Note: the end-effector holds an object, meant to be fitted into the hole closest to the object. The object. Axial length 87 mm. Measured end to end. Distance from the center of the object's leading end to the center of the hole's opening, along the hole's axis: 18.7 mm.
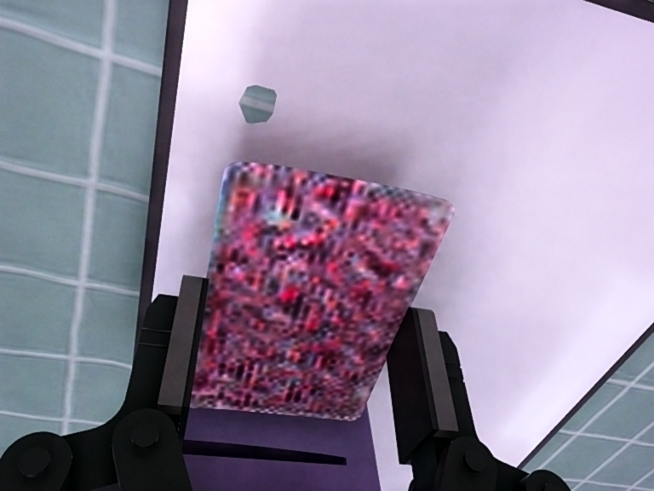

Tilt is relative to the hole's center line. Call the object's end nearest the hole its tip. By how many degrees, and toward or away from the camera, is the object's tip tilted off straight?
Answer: 4 degrees, toward the camera.

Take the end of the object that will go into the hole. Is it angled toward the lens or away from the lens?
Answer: Toward the lens

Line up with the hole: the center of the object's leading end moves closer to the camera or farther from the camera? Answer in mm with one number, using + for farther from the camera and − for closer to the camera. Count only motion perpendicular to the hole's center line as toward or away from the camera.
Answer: -3.2

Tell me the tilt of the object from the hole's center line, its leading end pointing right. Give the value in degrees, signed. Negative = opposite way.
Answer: 2

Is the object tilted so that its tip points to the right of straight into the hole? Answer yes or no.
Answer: yes

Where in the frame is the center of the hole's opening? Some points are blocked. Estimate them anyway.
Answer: (260, 452)

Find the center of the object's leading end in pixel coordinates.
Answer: (274, 413)

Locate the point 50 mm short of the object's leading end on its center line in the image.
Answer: (310, 296)

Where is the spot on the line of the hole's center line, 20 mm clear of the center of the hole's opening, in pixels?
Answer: (272, 418)

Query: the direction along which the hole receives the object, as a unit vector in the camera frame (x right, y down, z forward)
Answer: [-0.26, 0.76, 0.59]

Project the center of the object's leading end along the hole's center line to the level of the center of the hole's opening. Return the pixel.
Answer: (263, 444)

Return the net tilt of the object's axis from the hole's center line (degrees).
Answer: 4 deg
